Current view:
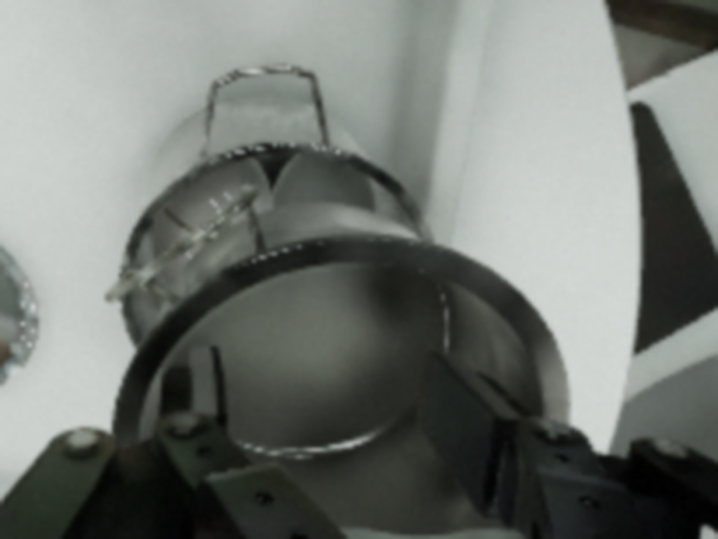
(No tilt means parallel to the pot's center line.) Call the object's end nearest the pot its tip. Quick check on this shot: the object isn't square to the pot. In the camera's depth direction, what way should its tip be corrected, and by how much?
Toward the camera, 4°

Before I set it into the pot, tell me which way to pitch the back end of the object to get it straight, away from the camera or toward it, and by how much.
Away from the camera by 4°

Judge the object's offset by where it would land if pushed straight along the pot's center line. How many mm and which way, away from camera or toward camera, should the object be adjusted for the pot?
7.4 mm toward the camera.

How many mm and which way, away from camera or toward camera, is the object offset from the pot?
7.4 mm away from the camera.

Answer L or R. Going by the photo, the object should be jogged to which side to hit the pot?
L

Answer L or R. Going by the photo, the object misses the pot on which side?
R

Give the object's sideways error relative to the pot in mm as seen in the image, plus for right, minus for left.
+4.4 mm
